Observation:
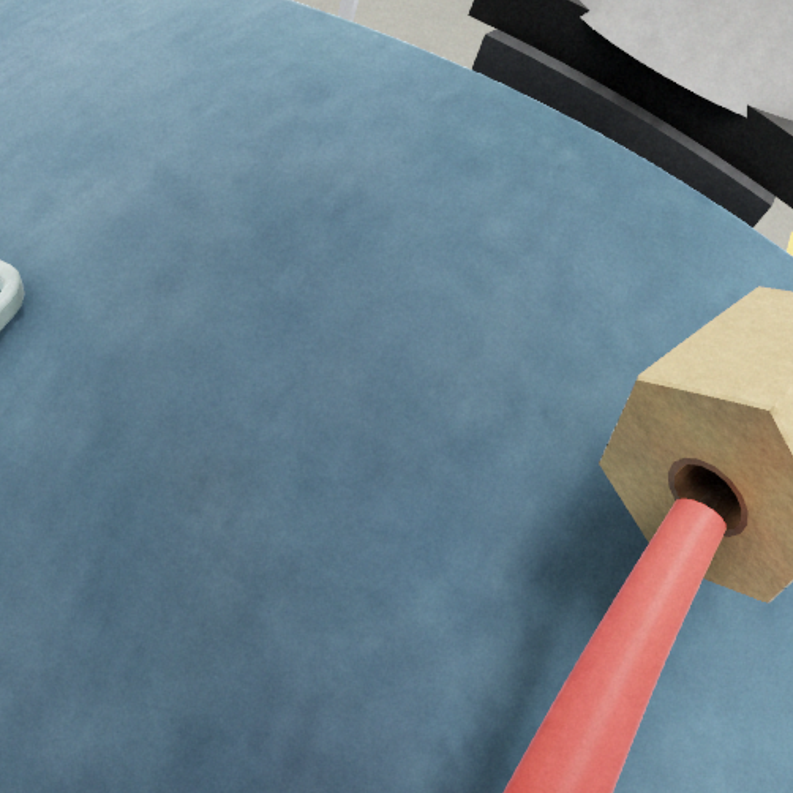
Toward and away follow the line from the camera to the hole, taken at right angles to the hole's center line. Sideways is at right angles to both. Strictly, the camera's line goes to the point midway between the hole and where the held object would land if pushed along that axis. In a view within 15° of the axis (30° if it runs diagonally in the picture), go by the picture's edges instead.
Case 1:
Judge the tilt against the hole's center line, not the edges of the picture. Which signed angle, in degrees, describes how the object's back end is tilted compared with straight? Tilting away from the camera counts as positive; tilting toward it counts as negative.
+14°

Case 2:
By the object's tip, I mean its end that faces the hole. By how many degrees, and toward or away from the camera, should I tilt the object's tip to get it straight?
14 degrees, away from the camera.

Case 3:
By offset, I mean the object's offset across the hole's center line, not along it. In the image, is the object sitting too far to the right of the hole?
Yes

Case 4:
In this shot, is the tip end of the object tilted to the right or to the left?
It's tilted to the left.

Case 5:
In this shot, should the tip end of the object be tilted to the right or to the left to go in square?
It should be tilted to the right.
